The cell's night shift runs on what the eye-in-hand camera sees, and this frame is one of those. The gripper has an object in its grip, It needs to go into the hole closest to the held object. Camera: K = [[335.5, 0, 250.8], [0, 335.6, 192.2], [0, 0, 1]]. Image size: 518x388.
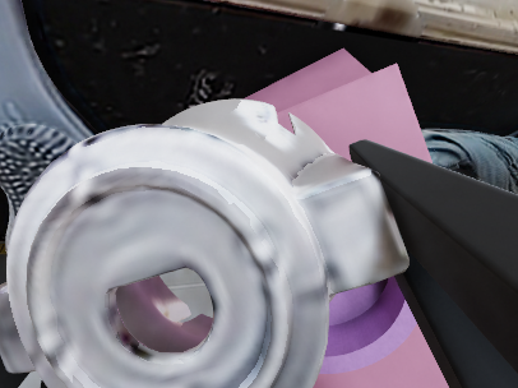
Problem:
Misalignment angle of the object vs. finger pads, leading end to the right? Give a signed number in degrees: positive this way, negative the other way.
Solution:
1
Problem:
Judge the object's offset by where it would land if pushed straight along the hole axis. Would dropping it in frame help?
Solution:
Yes
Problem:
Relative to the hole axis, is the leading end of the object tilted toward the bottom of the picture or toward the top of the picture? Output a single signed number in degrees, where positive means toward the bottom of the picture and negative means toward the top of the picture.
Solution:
-1
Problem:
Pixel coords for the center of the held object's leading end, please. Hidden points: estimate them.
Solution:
(237, 218)
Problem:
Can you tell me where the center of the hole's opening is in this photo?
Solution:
(317, 275)
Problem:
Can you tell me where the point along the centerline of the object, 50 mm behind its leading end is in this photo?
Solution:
(163, 288)
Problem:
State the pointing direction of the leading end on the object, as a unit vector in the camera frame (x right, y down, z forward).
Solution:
[0.16, -0.12, 0.98]
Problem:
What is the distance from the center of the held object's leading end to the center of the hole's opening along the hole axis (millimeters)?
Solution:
42 mm
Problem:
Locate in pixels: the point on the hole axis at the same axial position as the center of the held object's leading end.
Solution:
(323, 327)
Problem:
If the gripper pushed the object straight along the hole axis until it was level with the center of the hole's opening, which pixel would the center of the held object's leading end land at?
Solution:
(257, 199)
